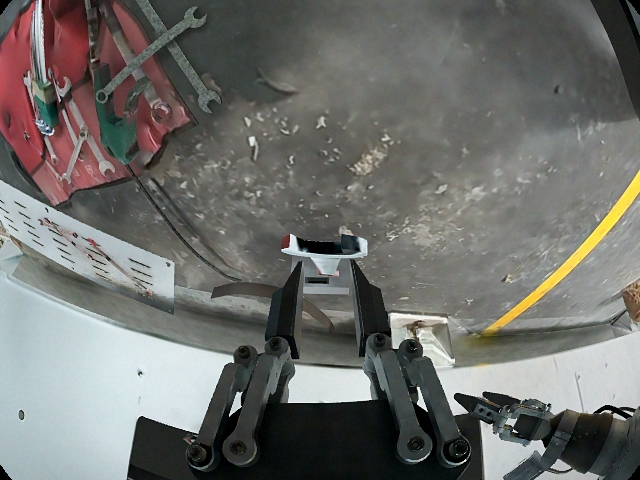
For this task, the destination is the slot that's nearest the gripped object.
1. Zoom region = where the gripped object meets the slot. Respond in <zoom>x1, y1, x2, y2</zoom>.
<zoom>280, 220, 380, 320</zoom>
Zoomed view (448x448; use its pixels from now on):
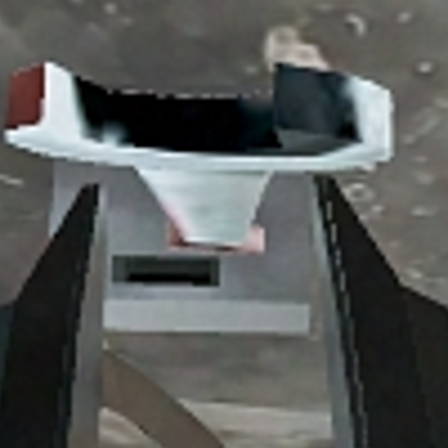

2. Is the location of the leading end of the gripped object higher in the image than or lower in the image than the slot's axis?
Higher

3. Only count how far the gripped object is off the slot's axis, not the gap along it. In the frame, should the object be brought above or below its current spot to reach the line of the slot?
Below

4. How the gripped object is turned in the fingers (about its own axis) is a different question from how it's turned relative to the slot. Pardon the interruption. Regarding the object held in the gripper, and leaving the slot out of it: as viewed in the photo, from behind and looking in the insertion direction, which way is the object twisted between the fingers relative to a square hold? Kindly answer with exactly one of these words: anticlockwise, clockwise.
clockwise

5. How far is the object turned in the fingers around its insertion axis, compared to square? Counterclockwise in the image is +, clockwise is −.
-4.9°

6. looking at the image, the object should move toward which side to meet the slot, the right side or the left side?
the left side

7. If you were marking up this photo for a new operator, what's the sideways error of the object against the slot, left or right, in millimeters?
Right, 13.8 mm

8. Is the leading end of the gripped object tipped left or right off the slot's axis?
Left

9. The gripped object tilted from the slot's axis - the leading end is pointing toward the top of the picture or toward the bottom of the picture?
Up
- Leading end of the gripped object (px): (215, 240)
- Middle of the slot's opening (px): (165, 270)
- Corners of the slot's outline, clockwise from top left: (120, 257), (211, 259), (211, 284), (118, 282)
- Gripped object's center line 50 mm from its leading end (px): (212, 229)
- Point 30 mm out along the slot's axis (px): (153, 240)

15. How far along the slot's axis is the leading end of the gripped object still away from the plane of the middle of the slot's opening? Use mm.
Unclear from nearly end-on: roughly 0 to 17 mm. A side view would settle it.
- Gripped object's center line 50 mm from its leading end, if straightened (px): (202, 177)
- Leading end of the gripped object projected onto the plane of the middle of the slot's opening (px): (217, 252)
